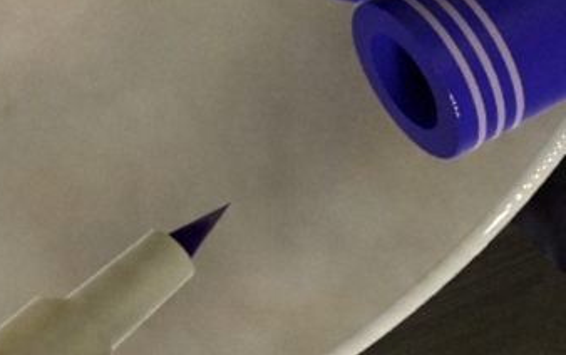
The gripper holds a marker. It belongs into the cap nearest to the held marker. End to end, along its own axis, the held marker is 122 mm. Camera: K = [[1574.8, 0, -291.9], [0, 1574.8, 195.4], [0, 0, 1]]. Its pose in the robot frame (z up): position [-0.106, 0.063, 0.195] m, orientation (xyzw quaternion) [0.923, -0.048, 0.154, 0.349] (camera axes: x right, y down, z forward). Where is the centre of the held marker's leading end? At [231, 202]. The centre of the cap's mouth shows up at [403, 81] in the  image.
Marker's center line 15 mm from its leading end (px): [117, 299]
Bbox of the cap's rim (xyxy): [370, 33, 437, 129]
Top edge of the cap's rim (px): [374, 34]
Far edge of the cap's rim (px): [386, 90]
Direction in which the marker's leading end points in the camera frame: [0.77, -0.60, 0.19]
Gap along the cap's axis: 22.7 mm
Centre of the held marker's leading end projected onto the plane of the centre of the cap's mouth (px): [447, 89]
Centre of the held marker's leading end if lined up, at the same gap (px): [200, 187]

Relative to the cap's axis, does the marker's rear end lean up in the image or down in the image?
Down

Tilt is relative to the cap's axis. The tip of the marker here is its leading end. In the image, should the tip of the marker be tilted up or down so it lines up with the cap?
down

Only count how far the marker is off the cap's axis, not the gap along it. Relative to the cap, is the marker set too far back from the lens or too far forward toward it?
Too far forward toward the lens, 8.7 mm.

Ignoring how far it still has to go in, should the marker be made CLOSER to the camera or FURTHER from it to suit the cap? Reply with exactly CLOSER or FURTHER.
FURTHER

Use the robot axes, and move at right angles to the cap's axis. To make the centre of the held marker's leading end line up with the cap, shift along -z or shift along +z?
-z

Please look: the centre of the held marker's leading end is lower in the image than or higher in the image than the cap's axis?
Lower

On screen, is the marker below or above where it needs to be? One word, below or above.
below

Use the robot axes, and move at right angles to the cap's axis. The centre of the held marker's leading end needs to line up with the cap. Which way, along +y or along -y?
-y

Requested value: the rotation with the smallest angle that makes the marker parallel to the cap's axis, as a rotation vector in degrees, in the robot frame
[7, -16, 3]

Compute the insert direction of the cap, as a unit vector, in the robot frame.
[0.91, 0.40, 0.02]

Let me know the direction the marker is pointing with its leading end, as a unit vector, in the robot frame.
[0.90, 0.34, -0.27]

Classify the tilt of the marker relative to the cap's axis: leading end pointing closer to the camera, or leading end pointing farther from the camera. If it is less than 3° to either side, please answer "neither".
Farther
